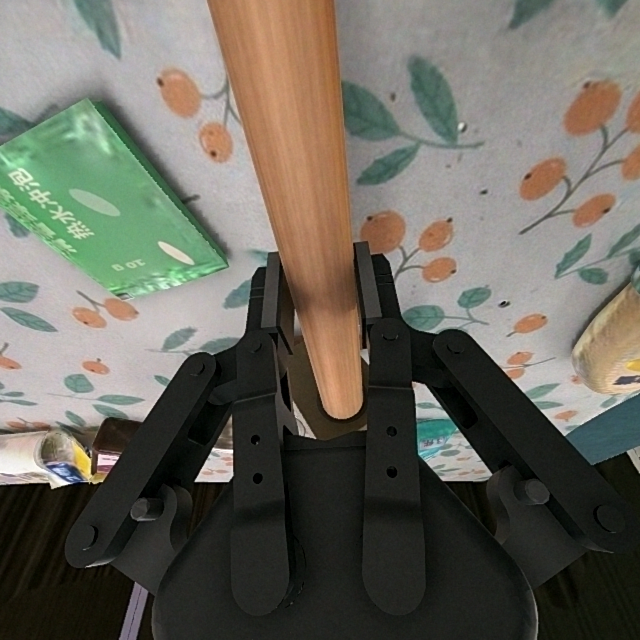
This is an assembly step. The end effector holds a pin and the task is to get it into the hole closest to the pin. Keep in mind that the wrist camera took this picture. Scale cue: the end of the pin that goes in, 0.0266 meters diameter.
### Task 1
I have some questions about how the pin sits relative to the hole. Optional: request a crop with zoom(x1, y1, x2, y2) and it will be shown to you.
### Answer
zoom(260, 310, 430, 480)
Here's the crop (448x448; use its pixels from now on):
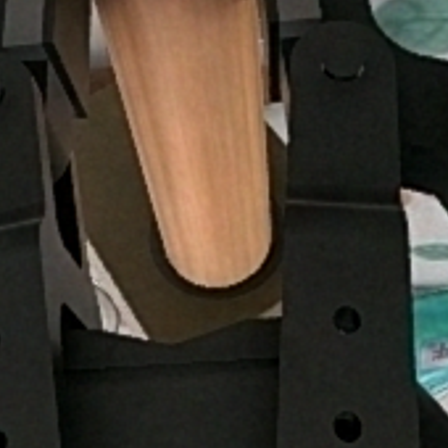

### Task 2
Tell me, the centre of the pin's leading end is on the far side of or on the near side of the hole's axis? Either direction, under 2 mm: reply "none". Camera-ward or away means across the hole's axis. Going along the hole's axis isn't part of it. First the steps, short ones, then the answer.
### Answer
Leading end at (217, 237), hole at (217, 232)
Gap along the axis ≈ 2.8 mm
Pushed straight in, it lands at (218, 242)
Its miss has a component of 10.0 px to the near side
Scale that way ≈ 3.71 px/mm
Offset = 10.0 / 3.71 = 2.7 mm
So: Near side

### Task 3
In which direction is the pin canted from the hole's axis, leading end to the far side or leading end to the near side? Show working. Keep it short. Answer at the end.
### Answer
Leading end at (217, 237)
50 mm back along its center line: (196, 121)
If it were straight, that would be at (197, 126)
The difference has a component of 5.6 px to the far side
At about 4.16 px/mm, that's 5.6 / 4.16 = 1.3 mm
Its rear end leans asin(1.3 / 50) = 1° that way, so its leading end points to the near side
So: Near side
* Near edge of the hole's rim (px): (227, 287)
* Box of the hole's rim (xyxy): [160, 180, 275, 287]
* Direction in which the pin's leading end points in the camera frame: [0.14, 0.66, 0.74]
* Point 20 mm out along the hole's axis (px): (210, 193)
